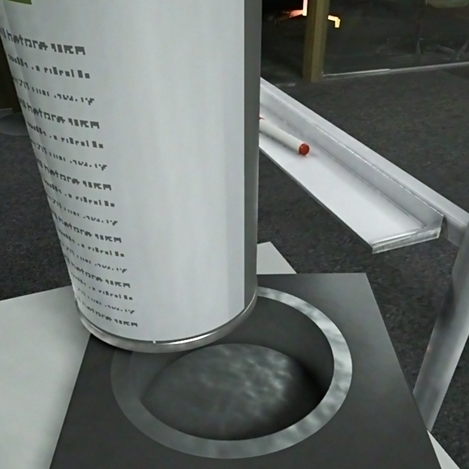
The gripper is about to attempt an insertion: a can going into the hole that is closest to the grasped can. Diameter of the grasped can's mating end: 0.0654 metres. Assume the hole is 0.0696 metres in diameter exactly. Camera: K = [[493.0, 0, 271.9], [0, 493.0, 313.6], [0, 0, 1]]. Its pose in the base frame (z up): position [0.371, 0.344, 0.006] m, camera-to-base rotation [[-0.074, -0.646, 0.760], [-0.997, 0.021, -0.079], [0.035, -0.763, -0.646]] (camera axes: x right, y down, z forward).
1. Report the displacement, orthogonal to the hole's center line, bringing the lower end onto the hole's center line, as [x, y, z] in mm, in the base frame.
[-26.1, -23.0, 0.0]

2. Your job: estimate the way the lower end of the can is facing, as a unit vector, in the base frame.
[0.01, 0.00, -1.00]

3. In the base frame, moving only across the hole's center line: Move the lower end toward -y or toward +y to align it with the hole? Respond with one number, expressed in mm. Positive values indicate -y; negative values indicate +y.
23

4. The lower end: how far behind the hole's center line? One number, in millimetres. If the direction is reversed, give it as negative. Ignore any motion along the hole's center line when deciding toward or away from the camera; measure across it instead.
28

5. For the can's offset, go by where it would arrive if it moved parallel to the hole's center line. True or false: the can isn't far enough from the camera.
False

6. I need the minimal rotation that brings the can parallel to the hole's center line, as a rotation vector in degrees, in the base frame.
[0, 1, 0]
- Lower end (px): (169, 289)
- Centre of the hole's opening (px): (233, 355)
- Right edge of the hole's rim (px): (331, 346)
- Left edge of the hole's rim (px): (129, 365)
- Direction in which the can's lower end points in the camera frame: [-0.04, 0.75, 0.66]
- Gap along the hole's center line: 9 mm
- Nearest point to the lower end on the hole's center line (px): (232, 336)
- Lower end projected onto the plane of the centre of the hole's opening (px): (171, 308)
